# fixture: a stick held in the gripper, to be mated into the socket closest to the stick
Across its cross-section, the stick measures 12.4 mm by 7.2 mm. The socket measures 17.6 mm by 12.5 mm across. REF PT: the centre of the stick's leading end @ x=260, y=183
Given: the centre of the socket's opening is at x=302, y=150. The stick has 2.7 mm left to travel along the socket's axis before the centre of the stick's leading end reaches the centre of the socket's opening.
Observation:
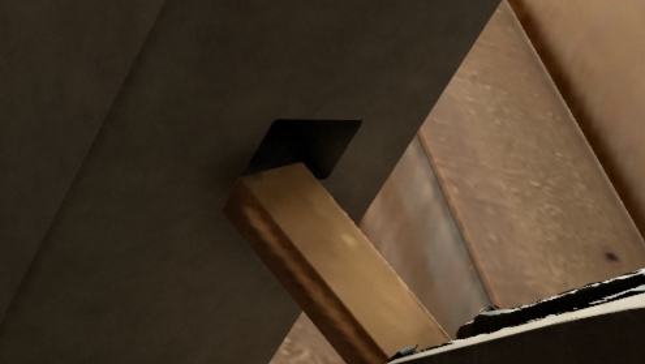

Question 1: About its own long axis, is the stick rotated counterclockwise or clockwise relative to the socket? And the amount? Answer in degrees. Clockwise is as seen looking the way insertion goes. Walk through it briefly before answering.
Across its leading end, its midline runs from x=227, y=194 to x=291, y=173
Matched to the socket, that would run from x=230, y=190 to x=288, y=177
So it's rolled about 8° counterclockwise
So: 8° counterclockwise

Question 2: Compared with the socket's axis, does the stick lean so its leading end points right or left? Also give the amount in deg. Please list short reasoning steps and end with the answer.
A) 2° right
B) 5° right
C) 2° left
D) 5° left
Leading end at x=260, y=183
20 mm back along its center line: x=342, y=282
If it were straight, that would be at x=327, y=282
The difference has a component of 12.8 px right
At about 7.23 px/mm, that's 12.8 / 7.23 = 1.8 mm
Its rear end leans asin(1.8 / 20) = 5° that way, so its leading end points left
So: D

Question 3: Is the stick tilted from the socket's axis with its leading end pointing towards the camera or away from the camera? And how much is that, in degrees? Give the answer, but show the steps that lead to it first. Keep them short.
If it were straight, the stick would be seen about 56° from end-on
It's seen about 65° from end-on
Its rear end leans 65 - 56 = 9° away from the camera, so its leading end points towards the camera
So: 9° towards

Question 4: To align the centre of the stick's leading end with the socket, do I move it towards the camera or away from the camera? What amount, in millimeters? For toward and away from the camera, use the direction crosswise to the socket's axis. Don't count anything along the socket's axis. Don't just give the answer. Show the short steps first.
Leading end at x=260, y=183, socket at x=302, y=150
Gap along the axis ≈ 2.7 mm
Pushed straight in, it lands at x=251, y=171
Its miss has a component of 11.8 px towards the camera
Scale that way ≈ 3.76 px/mm
Offset = 11.8 / 3.76 = 3.1 mm
So: 3.1 mm away
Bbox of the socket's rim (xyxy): [237, 119, 363, 182]
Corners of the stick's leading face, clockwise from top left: x=236, y=176, x=299, y=157, x=282, y=190, x=219, y=211
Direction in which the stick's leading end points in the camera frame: [-0.64, -0.67, 0.38]
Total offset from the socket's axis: 8.4 mm
